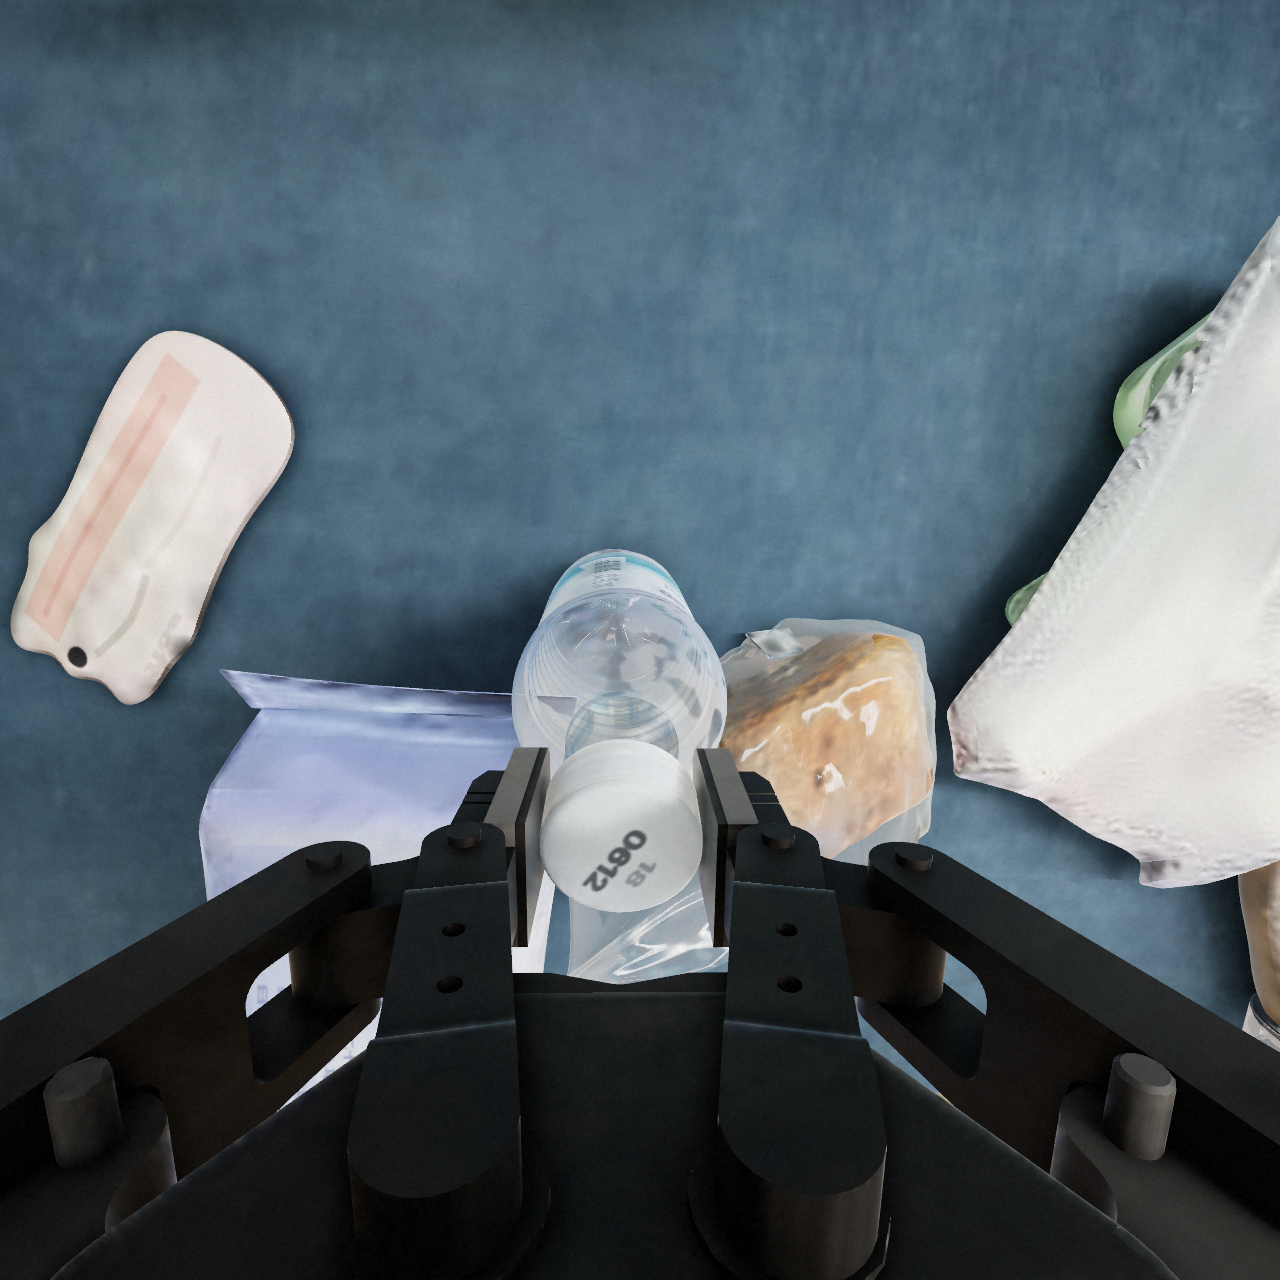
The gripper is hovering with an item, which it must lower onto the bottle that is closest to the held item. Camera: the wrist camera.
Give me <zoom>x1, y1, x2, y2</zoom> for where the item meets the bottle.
<zoom>450, 670, 710, 930</zoom>
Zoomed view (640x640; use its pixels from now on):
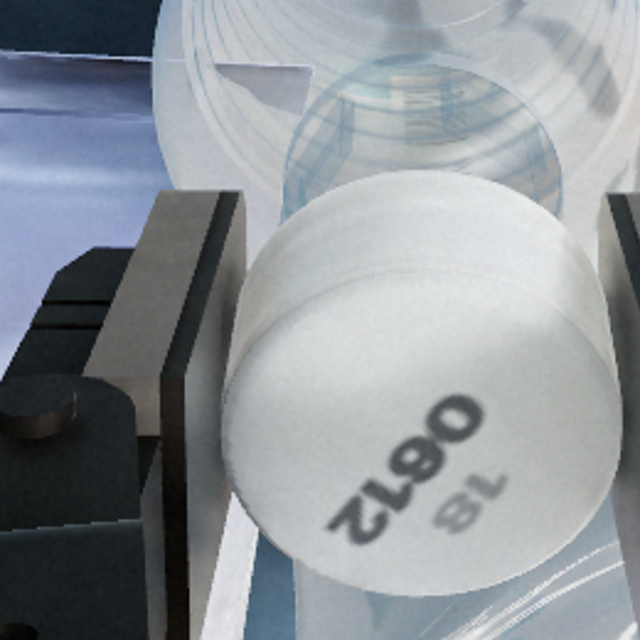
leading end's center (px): (421, 322)
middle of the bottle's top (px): (425, 255)
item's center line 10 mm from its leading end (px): (422, 398)
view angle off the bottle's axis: 24 degrees
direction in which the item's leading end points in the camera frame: [-0.02, -0.40, 0.92]
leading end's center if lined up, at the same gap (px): (426, 284)
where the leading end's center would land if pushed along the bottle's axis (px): (420, 291)

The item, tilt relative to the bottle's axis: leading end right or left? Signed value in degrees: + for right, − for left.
+1

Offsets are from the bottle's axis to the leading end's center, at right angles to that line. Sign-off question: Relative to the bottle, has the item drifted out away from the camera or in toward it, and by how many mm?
Out away from the camera, 3.4 mm

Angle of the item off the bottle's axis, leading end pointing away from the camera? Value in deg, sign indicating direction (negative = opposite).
-9

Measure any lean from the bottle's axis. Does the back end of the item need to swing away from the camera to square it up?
No
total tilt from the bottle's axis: 9 degrees
